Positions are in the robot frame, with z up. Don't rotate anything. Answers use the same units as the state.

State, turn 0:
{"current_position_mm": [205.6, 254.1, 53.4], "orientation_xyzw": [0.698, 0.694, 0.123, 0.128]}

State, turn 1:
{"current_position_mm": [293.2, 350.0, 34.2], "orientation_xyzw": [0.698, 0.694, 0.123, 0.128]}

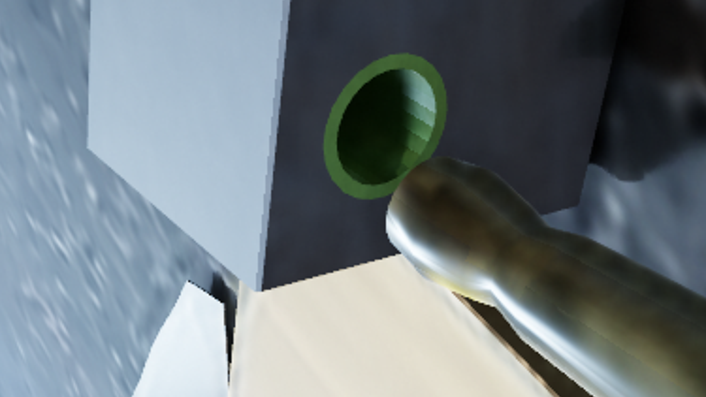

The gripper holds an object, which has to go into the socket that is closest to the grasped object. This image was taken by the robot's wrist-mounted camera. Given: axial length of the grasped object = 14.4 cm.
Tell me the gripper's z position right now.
34.2
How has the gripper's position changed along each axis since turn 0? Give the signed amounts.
[87.6, 95.9, -19.2]
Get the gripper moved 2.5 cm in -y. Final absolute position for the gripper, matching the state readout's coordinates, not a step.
[293.2, 325.0, 34.2]
